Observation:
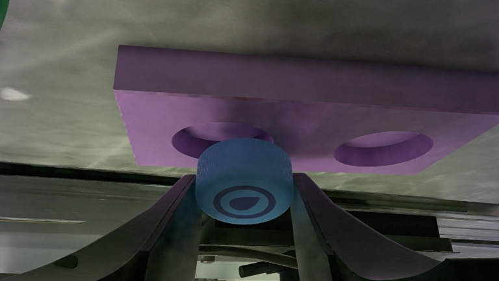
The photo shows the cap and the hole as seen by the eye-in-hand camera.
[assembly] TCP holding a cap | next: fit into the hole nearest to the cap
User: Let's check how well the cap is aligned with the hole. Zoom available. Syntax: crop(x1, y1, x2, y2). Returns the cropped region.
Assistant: crop(120, 1, 400, 281)
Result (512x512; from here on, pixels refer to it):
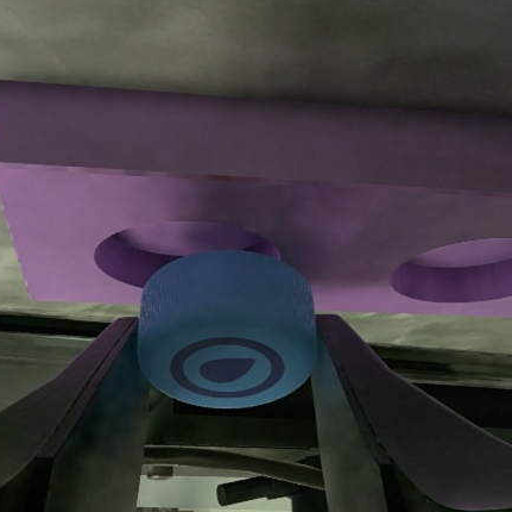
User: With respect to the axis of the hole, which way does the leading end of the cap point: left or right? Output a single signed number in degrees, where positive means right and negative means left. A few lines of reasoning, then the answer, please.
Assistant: Leading end at (227, 305)
10 mm back along its center line: (227, 350)
If it were straight, that would be at (227, 356)
The difference has a component of 0.8 px left
At about 5.41 px/mm, that's 0.8 / 5.41 = 0.1 mm
Its tail end leans asin(0.1 / 10) = 1° that way, so its leading end points right
=> +1
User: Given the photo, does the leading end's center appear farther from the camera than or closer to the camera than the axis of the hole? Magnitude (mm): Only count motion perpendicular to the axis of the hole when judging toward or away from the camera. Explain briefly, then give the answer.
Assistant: Leading end at (227, 305), hole at (187, 261)
Gap along the axis ≈ 7.2 mm
Pushed straight in, it lands at (227, 270)
Its miss has a component of 9.7 px farther from the camera
Scale that way ≈ 1.97 px/mm
Offset = 9.7 / 1.97 = 4.9 mm
=> 4.9 mm farther
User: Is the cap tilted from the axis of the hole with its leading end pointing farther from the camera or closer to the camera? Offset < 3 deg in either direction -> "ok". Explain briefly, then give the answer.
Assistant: If it were straight, the cap would be seen about 71° from end-on
It's seen about 54° from end-on
Its tail end leans 71 - 54 = 17° closer to the camera, so its leading end points farther from the camera
=> Farther
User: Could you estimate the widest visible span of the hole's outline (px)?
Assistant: 187
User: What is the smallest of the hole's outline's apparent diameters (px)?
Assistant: 72
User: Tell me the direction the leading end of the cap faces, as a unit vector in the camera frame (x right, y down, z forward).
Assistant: [-0.01, -0.76, 0.64]
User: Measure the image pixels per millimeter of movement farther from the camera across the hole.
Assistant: 2.0
